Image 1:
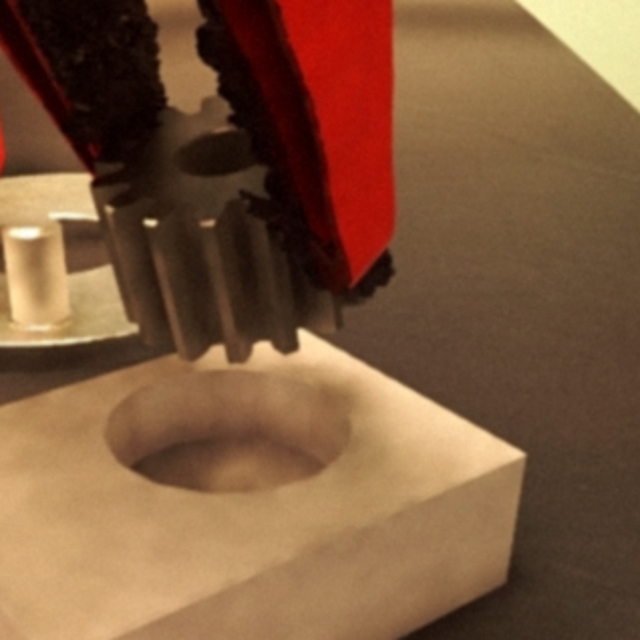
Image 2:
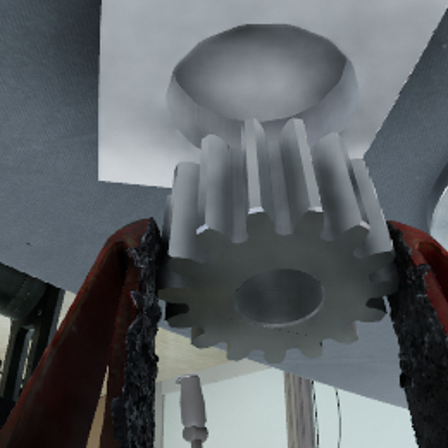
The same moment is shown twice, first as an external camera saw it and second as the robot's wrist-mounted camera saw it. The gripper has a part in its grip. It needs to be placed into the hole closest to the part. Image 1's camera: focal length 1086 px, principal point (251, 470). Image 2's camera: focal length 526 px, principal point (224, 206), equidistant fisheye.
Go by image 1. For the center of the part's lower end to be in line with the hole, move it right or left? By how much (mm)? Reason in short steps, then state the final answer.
Leading end at (249, 288), hole at (227, 425)
Gap along the axis ≈ 23.9 mm
Pushed straight in, it lands at (249, 412)
Its miss has a component of 21.7 px right
Scale that way ≈ 5.6 px/mm
Offset = 21.7 / 5.6 = 3.9 mm
=> Left, 3.9 mm
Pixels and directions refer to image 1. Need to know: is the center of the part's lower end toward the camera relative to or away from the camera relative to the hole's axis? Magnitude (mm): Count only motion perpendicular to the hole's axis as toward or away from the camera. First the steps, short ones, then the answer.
Image 1: leading end at (249, 288), hole at (227, 425)
Image 2: leading end at (270, 204), hole at (263, 102)
Let g be the gap along the axis, d the offset away from image 1's camera, and s the offset to the right in image 1
s ≈ 3.9 mm
In image 1 it looks 23.0 mm out along the axis: 0.87 g + 0.5 d - 0.01 s = 23.0
In image 2 it looks -0.3 mm across the axis (right is positive): 0.61 d - 0.79 s = -0.3
Solving: g = 23.9 mm, d = 4.6 mm
=> Away, 4.6 mm
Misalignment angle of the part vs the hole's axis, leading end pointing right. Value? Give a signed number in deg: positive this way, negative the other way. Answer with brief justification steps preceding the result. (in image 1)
Leading end at (249, 288)
20 mm back along its center line: (229, 180)
If it were straight, that would be at (249, 170)
The difference has a component of 20.7 px left
At about 6.35 px/mm, that's 20.7 / 6.35 = 3.3 mm
Its rear end leans asin(3.3 / 20) = 9° that way, so its leading end points right
=> 9
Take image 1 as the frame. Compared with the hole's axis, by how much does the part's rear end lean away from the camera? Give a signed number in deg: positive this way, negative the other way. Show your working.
If it were straight, the part would be seen about 67° from end-on
It's seen about 57° from end-on
Its rear end leans 67 - 57 = 10° toward the camera, so its leading end points away from the camera
=> -10
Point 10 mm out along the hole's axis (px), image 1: (227, 374)
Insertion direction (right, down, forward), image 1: [0.00, 0.85, 0.53]
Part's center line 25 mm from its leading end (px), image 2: (279, 299)
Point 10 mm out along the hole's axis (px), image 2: (266, 134)
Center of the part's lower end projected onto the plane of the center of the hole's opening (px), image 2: (263, 120)
